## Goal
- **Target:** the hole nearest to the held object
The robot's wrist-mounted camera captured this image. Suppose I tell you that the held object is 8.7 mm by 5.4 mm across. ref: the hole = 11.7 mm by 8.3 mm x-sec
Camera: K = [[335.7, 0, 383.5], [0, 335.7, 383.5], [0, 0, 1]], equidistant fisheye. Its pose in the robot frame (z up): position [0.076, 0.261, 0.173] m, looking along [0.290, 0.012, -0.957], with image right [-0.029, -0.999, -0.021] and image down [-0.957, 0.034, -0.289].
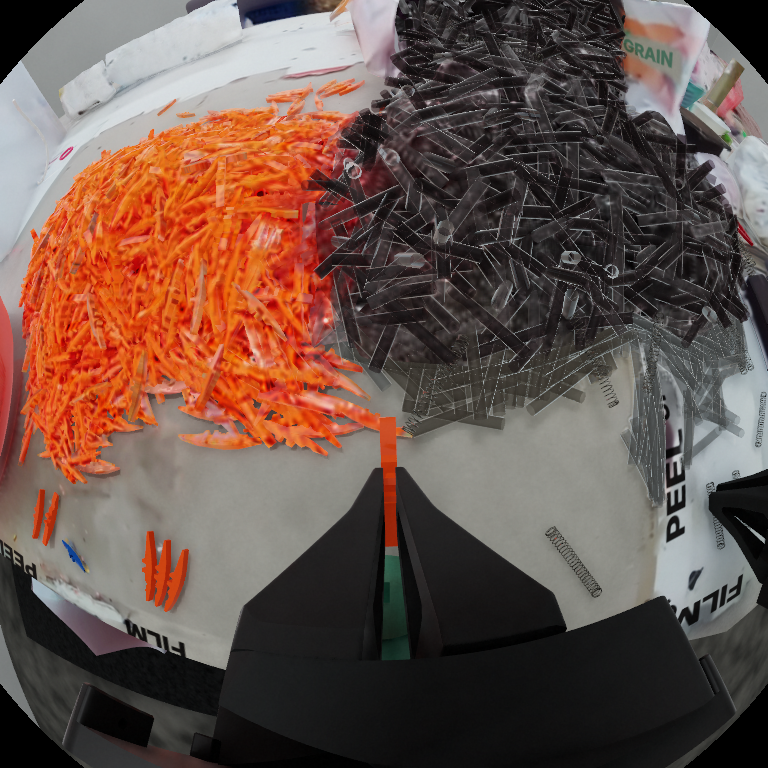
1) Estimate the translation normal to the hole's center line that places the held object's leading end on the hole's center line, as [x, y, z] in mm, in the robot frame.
[-2.1, 5.3, 4.0]

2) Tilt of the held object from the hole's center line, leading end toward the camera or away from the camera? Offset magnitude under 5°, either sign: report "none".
Toward

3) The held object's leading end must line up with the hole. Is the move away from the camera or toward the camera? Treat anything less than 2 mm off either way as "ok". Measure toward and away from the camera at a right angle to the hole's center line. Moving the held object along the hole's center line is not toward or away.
Toward

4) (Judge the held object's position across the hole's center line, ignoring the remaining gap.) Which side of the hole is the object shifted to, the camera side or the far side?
The far side, 4.4 mm.

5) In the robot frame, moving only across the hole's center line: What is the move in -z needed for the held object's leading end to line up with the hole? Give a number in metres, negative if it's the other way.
-0.0040

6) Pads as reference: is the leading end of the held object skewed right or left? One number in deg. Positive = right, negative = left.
0

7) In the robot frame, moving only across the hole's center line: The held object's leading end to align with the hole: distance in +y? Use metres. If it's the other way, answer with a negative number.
0.0053
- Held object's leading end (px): [391, 545]
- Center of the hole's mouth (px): [378, 592]
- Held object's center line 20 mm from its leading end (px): [389, 496]
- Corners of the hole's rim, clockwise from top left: [368, 582], [389, 582], [389, 602], [367, 602]
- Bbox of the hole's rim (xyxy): [367, 582, 389, 602]
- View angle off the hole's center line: 43°
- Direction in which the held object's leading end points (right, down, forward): [0.03, 1.00, 0.05]
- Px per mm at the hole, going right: 2.6
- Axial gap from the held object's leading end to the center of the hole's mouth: 0.0209 m
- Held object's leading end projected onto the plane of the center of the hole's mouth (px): [392, 584]
